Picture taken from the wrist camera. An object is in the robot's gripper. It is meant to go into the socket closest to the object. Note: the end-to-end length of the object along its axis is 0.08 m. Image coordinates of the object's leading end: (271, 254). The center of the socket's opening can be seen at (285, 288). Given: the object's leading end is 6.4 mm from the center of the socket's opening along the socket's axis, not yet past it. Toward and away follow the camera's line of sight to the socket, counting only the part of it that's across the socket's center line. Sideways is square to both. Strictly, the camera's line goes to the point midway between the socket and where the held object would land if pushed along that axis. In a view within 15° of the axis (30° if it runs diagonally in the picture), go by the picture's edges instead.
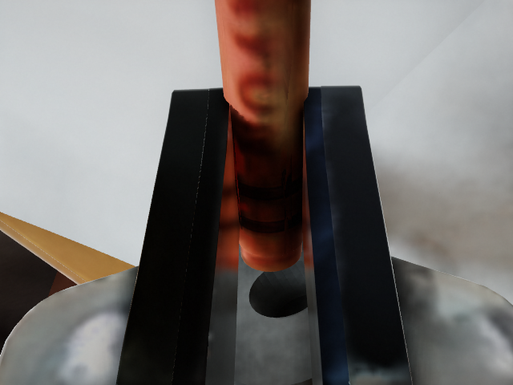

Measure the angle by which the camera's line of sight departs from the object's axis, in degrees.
39
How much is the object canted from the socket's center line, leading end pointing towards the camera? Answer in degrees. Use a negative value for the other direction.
-10
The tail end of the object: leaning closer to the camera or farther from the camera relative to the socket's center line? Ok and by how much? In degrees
10° closer
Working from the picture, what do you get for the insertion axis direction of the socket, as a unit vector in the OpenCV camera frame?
[0.39, 0.67, 0.63]
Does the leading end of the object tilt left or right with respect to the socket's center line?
Left
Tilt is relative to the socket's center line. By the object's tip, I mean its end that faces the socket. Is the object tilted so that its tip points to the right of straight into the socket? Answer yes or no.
no
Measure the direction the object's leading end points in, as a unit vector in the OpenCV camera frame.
[0.04, 0.71, 0.70]
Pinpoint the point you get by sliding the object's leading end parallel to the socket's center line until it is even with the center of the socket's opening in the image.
(285, 277)
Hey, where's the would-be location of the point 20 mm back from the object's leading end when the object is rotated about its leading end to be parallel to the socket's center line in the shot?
(214, 164)
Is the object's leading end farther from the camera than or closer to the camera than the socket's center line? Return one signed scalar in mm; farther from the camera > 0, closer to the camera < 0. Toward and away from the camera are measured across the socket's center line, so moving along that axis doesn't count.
+2
